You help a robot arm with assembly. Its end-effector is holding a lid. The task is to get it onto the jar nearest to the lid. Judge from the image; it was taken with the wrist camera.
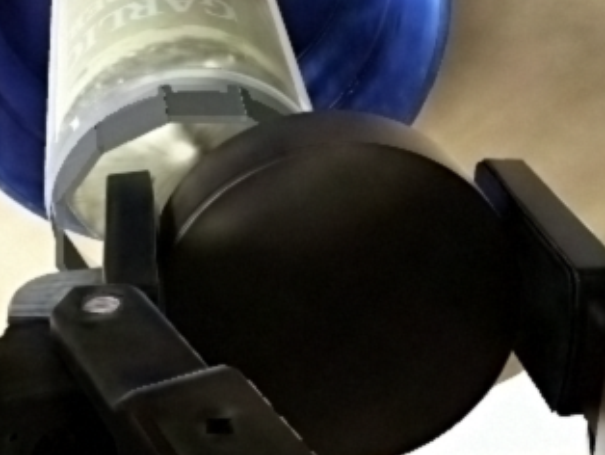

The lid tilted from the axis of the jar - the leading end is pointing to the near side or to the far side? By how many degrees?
far side, 11°
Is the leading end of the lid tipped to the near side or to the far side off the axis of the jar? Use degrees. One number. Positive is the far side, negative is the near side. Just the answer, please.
11
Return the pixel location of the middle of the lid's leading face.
[321, 271]
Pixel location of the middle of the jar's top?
[196, 236]
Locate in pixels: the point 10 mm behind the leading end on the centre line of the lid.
[335, 304]
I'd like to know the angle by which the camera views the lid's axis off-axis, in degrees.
30°
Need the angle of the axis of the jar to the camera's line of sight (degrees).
38°
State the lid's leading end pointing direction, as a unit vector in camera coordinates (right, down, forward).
[-0.06, -0.33, 0.94]
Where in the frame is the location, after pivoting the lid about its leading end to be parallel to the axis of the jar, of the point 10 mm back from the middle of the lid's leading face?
[336, 316]
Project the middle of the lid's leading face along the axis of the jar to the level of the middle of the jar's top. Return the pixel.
[303, 213]
